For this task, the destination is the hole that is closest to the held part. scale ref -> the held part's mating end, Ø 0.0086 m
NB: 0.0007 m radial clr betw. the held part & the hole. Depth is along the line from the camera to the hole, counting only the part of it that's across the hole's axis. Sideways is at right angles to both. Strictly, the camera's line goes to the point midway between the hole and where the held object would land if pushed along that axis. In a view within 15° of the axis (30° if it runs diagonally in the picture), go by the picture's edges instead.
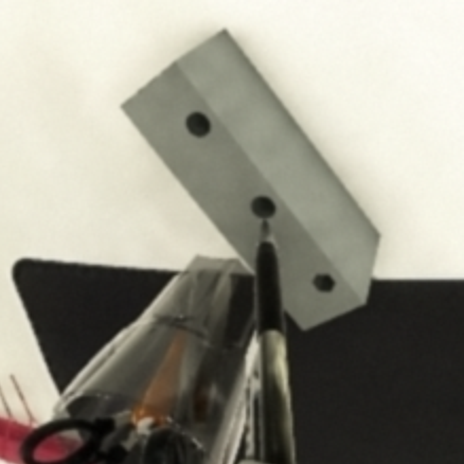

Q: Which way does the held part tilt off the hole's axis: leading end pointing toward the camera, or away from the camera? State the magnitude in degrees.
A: Away, 8°
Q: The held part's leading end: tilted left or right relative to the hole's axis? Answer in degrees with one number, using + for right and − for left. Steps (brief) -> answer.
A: Leading end at [265, 221]
50 mm back along its center line: [269, 301]
If it were straight, that would be at [221, 300]
The difference has a component of 41.8 px right
At about 3.19 px/mm, that's 41.8 / 3.19 = 13.1 mm
Its back end leans asin(13.1 / 50) = 15° that way, so its leading end points left
=> -15
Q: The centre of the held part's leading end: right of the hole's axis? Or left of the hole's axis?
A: Right
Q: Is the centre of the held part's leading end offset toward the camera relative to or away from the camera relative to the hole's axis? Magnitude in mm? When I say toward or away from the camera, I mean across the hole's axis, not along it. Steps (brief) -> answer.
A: Leading end at [265, 221], hole at [263, 207]
Gap along the axis ≈ 4.9 mm
Pushed straight in, it lands at [268, 215]
Its miss has a component of 4.0 px away from the camera
Scale that way ≈ 2.13 px/mm
Offset = 4.0 / 2.13 = 1.9 mm
=> Away, 1.9 mm
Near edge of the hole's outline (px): [268, 197]
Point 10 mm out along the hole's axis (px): [255, 220]
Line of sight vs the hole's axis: 34°
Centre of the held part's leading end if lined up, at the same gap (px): [259, 213]
